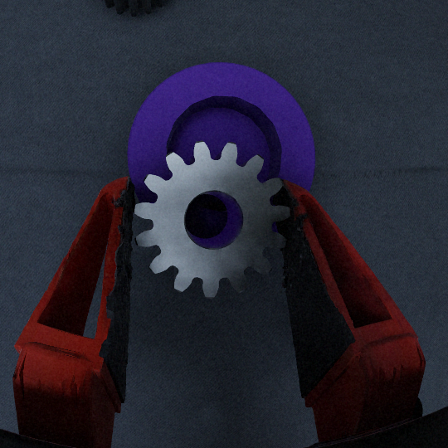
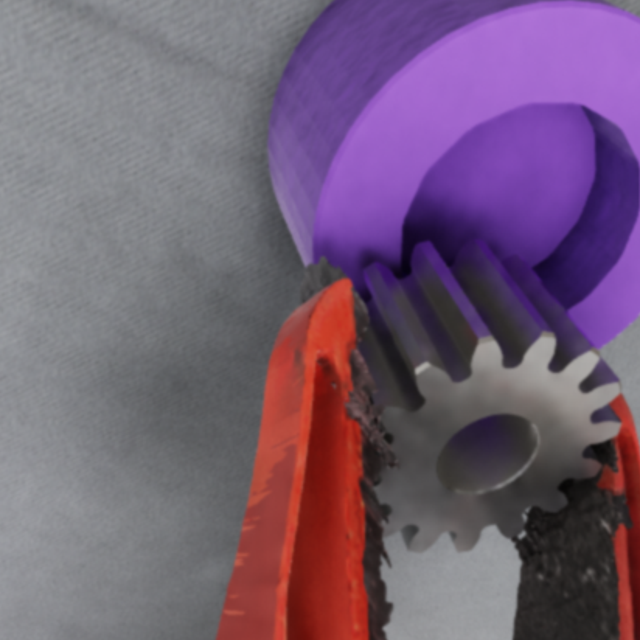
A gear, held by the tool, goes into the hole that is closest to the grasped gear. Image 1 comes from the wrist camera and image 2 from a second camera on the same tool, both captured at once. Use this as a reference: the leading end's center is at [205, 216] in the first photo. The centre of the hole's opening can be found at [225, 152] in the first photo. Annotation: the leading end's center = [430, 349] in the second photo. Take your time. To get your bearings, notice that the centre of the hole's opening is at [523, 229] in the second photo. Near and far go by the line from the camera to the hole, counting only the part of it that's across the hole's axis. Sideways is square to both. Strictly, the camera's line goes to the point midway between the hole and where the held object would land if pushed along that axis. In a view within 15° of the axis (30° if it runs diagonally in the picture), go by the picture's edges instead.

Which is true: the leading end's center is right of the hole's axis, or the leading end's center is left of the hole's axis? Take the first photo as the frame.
left
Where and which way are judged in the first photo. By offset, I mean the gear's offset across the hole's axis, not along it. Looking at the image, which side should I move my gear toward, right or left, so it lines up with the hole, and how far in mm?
Right, 8 mm
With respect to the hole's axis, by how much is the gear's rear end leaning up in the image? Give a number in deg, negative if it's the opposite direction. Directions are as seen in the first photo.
-1
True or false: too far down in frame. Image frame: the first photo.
True
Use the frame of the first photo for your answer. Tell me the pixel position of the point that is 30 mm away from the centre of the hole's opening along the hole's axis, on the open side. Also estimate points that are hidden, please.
[242, 134]
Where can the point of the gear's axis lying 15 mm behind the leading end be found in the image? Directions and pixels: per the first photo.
[209, 218]
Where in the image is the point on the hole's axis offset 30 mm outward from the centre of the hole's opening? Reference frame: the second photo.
[617, 332]
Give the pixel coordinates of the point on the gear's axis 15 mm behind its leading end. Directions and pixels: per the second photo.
[462, 407]
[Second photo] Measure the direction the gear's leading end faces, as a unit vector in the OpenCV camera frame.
[-0.27, -0.59, 0.76]
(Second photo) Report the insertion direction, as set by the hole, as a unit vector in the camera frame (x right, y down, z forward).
[-0.28, -0.58, 0.76]
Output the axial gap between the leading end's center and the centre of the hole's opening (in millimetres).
6
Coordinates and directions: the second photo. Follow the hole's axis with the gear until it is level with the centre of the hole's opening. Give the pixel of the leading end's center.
[418, 327]
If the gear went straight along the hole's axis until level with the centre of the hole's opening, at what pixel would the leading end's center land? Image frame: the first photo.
[203, 215]
